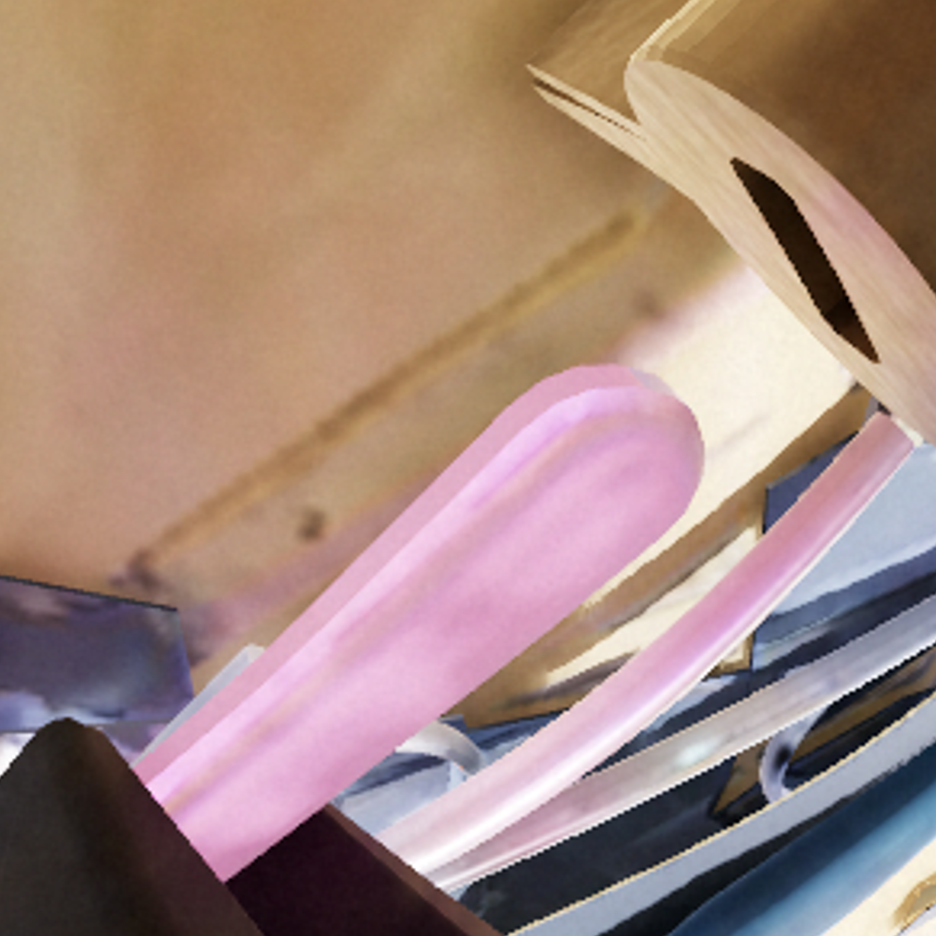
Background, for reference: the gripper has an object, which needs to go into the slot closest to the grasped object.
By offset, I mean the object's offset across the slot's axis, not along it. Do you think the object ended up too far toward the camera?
No
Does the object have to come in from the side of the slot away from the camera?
Yes
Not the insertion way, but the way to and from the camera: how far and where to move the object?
2.9 mm closer to the camera
